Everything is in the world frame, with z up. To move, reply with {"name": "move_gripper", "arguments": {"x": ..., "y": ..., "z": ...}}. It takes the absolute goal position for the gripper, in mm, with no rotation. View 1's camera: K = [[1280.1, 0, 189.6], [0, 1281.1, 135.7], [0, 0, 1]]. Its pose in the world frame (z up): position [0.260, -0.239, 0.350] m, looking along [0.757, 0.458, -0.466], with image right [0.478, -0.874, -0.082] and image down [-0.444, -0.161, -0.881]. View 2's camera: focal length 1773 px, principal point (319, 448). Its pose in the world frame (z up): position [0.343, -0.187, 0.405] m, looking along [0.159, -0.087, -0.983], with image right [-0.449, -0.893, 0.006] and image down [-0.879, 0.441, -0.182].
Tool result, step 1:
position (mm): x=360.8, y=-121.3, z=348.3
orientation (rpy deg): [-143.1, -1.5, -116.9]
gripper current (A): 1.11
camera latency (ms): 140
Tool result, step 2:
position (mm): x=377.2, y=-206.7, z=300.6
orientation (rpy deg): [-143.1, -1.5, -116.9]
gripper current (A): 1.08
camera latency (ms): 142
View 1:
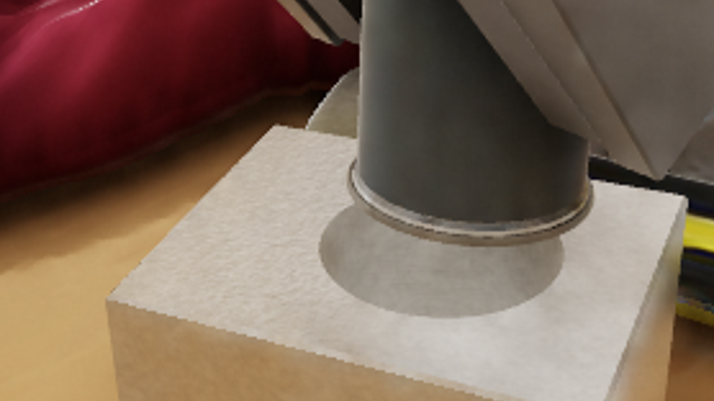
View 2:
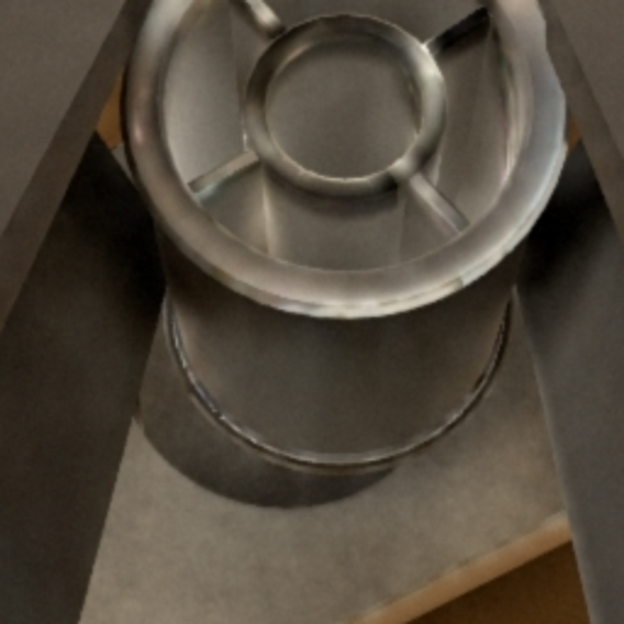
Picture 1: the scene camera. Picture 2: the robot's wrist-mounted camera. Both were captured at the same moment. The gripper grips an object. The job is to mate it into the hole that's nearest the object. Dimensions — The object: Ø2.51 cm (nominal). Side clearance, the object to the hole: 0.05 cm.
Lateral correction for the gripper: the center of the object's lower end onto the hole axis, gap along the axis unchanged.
{"name": "move_gripper", "arguments": {"x": 378.8, "y": -203.1, "z": 300.6}}

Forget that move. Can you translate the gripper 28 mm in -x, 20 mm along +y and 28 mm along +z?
{"name": "move_gripper", "arguments": {"x": 349.2, "y": -186.7, "z": 328.6}}

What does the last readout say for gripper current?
1.08 A

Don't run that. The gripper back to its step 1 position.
{"name": "move_gripper", "arguments": {"x": 360.8, "y": -121.3, "z": 348.3}}
